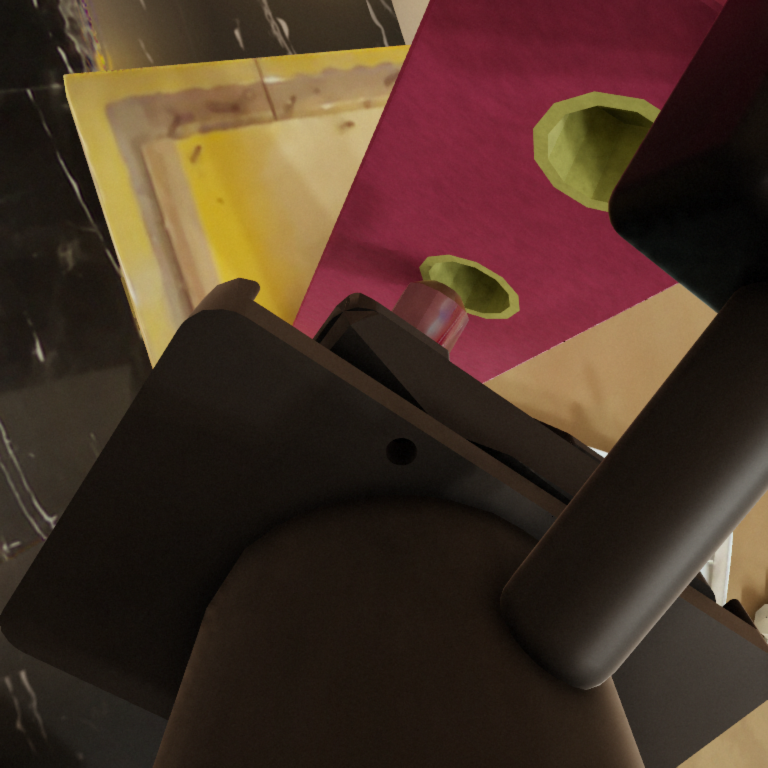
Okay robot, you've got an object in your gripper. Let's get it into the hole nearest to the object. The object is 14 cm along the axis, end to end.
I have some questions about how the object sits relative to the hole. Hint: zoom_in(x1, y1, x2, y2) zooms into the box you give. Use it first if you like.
zoom_in(370, 220, 570, 420)
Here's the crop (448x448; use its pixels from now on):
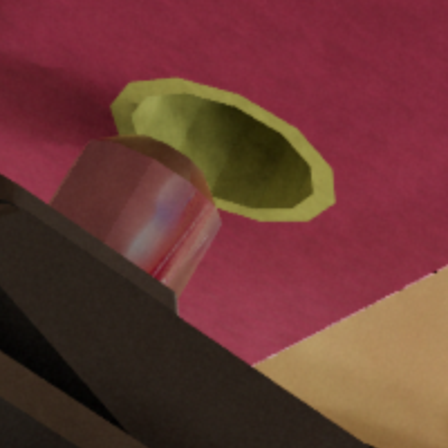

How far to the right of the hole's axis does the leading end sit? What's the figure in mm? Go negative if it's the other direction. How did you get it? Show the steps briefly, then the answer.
Leading end at (167, 160), hole at (221, 153)
Gap along the axis ≈ 4.5 mm
Pushed straight in, it lands at (180, 132)
Its miss has a component of 46.0 px to the left
Scale that way ≈ 7.6 px/mm
Offset = 46.0 / 7.6 = 6.1 mm
Answer: -6.1

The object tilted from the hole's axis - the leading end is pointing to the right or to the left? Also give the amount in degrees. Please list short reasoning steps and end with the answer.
Leading end at (167, 160)
10 mm back along its center line: (128, 224)
If it were straight, that would be at (135, 223)
The difference has a component of 6.3 px to the left
At about 7.73 px/mm, that's 6.3 / 7.73 = 0.8 mm
Its rear end leans asin(0.8 / 10) = 5° that way, so its leading end points to the right
Answer: Right, 5°

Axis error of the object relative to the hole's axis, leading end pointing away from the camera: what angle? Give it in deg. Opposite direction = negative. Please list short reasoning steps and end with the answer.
If it were straight, the object would be seen about 64° from end-on
It's seen about 72° from end-on
Its rear end leans 72 - 64 = 8° further from the camera, so its leading end points nearer to the camera
Answer: -8

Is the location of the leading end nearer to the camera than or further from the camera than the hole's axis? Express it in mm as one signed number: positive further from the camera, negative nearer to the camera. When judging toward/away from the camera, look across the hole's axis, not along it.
-0.4

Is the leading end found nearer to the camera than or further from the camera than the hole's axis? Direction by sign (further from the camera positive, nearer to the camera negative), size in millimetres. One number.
-0.4

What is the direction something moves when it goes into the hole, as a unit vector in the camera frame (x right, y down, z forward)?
[0.43, -0.86, 0.29]

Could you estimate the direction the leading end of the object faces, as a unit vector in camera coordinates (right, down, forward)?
[0.51, -0.85, 0.15]

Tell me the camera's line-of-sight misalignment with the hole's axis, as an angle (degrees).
63°

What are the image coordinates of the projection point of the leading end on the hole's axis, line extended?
(208, 181)
